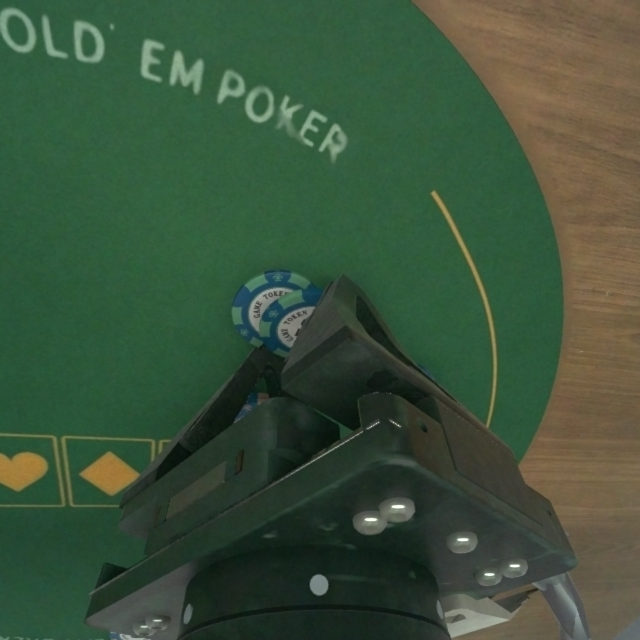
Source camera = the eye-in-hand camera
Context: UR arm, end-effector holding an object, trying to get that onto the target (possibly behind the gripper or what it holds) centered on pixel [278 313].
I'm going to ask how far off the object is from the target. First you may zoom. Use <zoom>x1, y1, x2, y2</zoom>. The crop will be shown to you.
<zoom>180, 110, 460, 390</zoom>
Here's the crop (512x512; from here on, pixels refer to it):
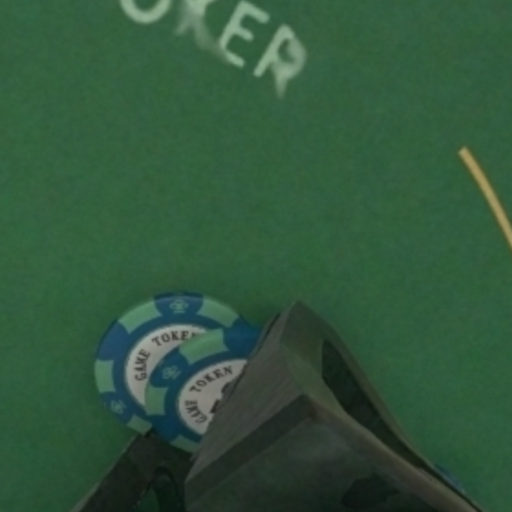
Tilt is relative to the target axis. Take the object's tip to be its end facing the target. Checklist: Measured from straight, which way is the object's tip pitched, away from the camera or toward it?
The tip is pitched 14° toward the camera.
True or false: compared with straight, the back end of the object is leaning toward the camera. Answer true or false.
false
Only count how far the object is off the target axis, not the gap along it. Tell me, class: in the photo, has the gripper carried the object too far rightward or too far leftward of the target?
It has carried it too far rightward.
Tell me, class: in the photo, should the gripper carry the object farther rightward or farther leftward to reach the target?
It should carry it farther leftward.
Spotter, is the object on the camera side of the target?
Yes
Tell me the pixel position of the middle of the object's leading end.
x=234, y=390
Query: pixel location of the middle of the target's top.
x=180, y=372
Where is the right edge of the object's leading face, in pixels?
x=322, y=376
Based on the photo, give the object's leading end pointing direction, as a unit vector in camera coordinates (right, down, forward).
[-0.15, -0.72, 0.68]
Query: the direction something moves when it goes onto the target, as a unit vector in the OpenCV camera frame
[-0.14, -0.54, 0.83]
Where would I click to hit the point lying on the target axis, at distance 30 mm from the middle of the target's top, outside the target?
x=189, y=450
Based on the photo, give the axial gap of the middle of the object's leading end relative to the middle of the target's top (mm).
12.8 mm
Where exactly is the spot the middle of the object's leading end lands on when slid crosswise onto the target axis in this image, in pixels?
x=184, y=403
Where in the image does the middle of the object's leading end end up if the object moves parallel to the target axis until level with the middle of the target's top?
x=227, y=361
